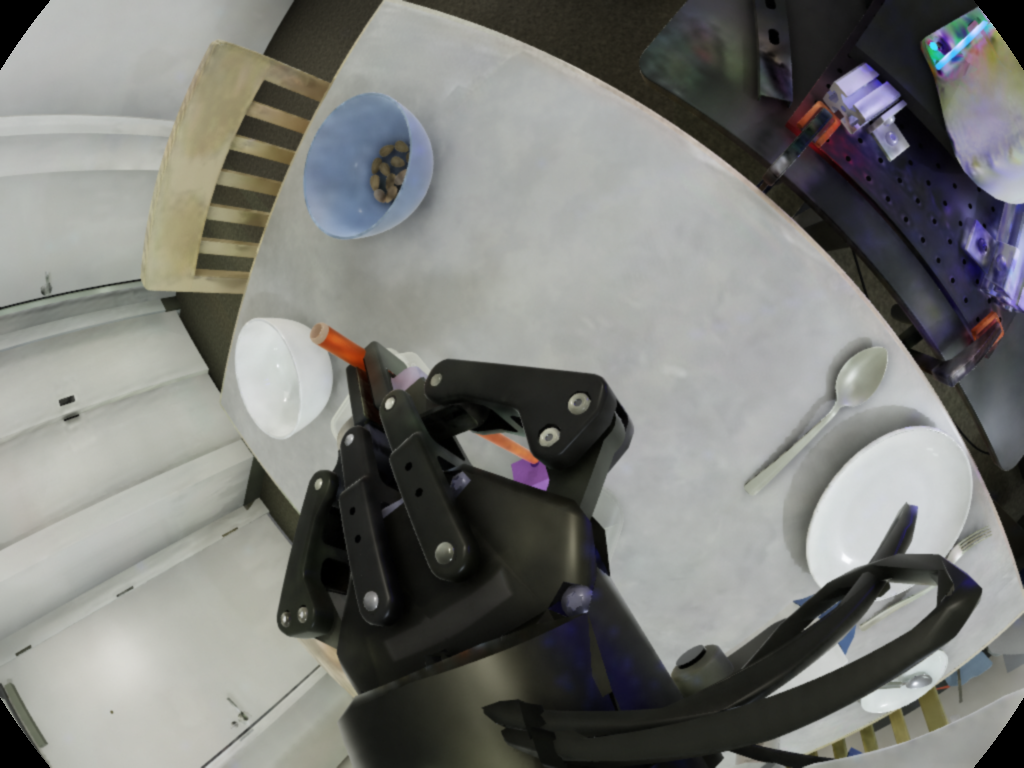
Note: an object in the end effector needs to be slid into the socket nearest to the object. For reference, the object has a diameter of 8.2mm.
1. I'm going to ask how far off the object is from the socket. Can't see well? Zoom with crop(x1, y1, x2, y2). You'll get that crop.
crop(490, 410, 590, 510)
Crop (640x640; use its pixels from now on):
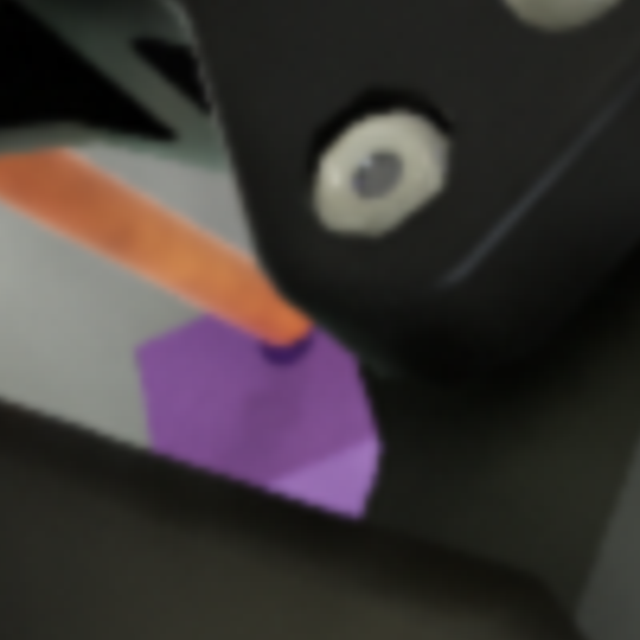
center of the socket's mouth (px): (287, 334)
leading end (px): (283, 314)
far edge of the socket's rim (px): (264, 321)
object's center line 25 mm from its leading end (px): (212, 274)
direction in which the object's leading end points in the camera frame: [0.39, 0.35, 0.85]
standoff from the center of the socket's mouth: 11 mm
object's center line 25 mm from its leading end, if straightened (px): (171, 247)
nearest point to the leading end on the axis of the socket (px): (242, 308)
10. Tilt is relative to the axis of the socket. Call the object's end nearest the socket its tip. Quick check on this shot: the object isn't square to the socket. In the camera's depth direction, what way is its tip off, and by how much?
Away from the camera, 16°
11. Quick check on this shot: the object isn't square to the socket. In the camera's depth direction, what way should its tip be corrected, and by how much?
Toward the camera, 16°
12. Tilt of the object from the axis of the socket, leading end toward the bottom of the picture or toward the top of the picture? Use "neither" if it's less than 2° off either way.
neither
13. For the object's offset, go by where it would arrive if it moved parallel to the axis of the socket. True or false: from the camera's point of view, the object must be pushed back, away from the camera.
True
